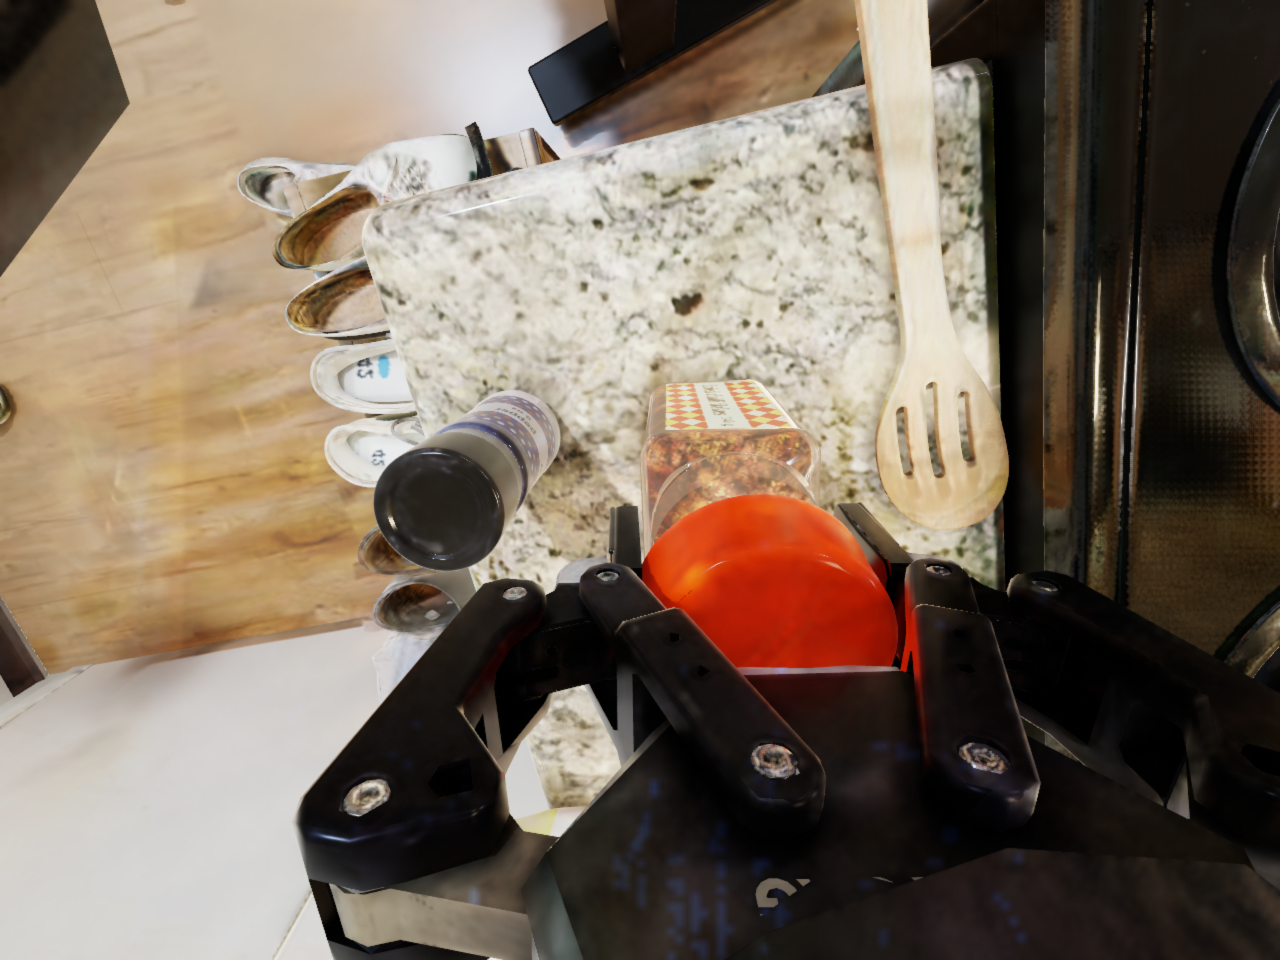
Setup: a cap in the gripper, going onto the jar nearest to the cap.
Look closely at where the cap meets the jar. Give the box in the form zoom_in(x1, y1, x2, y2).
zoom_in(600, 460, 960, 820)
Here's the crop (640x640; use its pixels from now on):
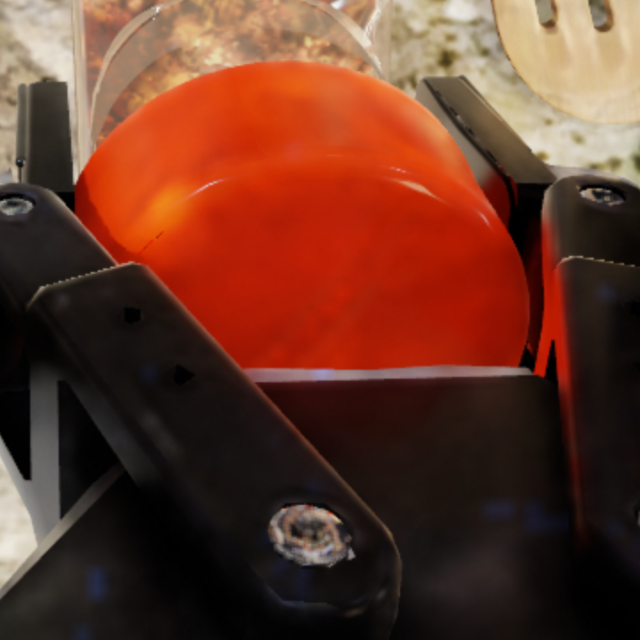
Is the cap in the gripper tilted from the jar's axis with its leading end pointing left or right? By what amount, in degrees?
left, 1°
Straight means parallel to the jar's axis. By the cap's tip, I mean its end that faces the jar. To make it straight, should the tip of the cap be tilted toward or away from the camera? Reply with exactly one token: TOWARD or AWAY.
AWAY
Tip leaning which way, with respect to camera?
Toward the camera.
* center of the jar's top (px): [254, 184]
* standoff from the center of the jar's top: 17.6 mm
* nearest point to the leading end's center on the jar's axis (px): [271, 242]
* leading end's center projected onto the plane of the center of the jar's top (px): [250, 184]
